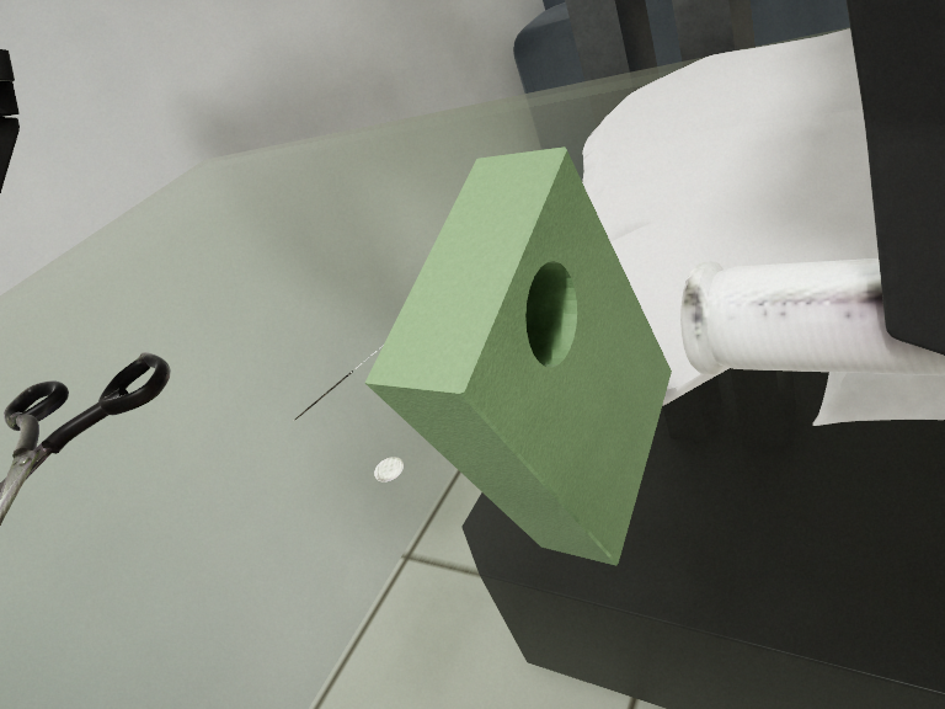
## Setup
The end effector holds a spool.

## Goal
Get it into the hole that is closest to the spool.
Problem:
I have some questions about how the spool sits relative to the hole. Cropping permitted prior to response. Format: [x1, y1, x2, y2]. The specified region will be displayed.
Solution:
[465, 30, 945, 510]
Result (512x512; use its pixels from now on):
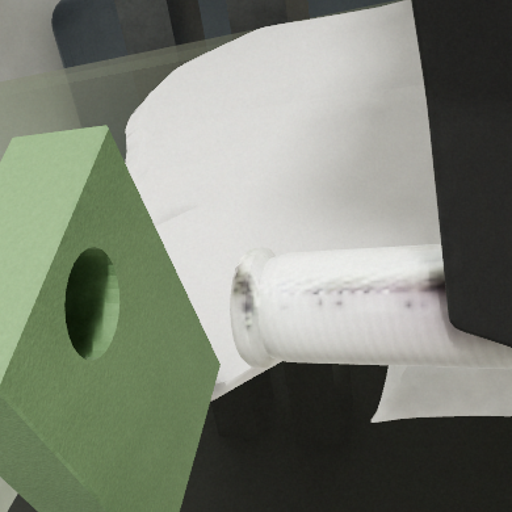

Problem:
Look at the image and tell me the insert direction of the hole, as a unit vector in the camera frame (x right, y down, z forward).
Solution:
[-0.82, -0.06, 0.58]

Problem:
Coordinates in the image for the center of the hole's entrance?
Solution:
(93, 304)

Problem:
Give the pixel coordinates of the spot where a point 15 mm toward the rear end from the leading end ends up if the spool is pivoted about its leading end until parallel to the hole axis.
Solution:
(339, 310)

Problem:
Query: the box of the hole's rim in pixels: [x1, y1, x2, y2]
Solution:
[64, 247, 119, 360]

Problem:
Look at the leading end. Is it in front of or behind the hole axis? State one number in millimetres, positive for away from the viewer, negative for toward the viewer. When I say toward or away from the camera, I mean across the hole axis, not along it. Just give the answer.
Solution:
-0.5

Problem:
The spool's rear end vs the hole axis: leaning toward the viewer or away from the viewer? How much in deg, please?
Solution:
2° toward

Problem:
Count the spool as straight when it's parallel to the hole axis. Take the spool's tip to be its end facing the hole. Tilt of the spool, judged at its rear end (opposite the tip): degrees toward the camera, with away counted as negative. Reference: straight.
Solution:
2°

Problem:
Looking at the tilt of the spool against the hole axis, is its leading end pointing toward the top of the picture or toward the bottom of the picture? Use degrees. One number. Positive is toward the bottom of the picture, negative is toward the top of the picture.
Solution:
3

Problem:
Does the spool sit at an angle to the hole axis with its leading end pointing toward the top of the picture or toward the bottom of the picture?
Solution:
Down

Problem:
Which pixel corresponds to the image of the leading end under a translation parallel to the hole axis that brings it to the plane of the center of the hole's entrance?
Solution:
(92, 304)

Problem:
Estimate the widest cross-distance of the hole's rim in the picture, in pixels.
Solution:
113

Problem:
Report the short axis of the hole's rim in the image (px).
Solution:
55

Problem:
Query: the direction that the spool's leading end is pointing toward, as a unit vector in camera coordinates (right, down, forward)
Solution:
[-0.79, -0.01, 0.61]

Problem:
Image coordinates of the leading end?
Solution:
(250, 308)

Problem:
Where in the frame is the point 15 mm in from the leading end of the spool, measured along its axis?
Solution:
(338, 306)

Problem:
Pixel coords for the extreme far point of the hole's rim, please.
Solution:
(119, 304)

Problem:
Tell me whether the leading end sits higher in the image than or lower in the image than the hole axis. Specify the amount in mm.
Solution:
0.0 mm
